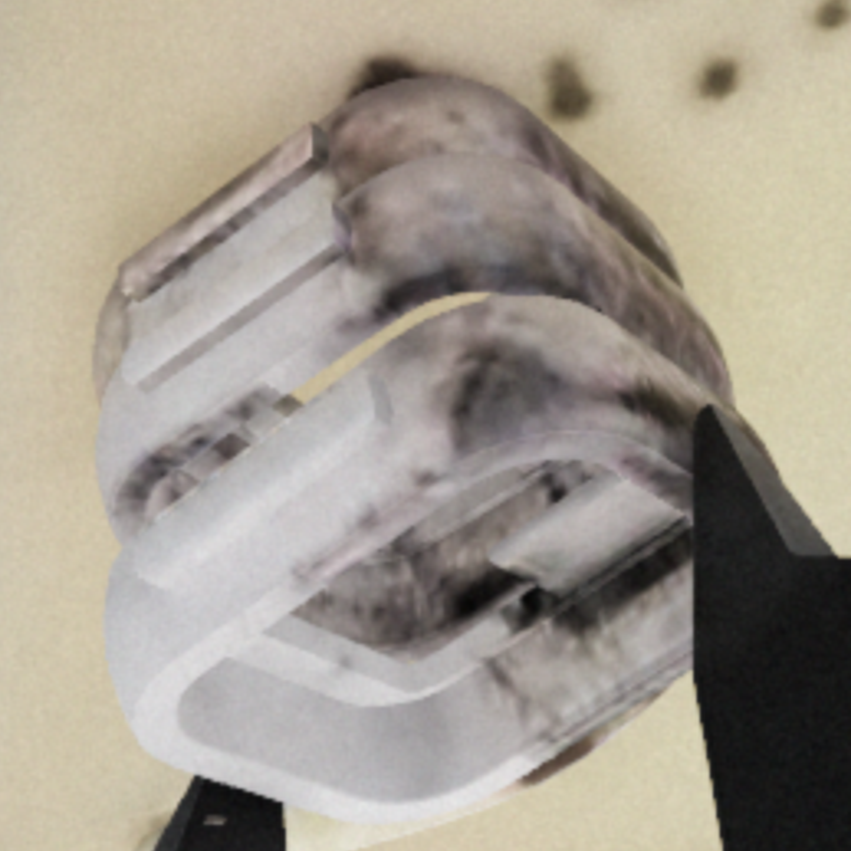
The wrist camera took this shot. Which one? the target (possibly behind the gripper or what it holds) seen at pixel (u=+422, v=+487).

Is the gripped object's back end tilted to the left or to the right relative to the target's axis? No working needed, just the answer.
Right

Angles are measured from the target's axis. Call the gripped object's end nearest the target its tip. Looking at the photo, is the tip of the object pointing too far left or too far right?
It's pointing too far left.

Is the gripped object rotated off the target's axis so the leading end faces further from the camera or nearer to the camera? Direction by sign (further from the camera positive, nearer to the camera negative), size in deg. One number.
-3

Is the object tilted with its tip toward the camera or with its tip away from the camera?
It's tilted 3° with its tip toward the camera.
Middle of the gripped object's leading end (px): (438,525)
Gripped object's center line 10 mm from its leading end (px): (468,632)
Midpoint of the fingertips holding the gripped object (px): (479,585)
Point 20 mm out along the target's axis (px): (451,703)
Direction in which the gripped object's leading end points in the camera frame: [-0.22, -0.63, 0.74]
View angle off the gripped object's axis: 57°
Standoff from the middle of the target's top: 3.9 mm
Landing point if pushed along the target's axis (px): (433,488)
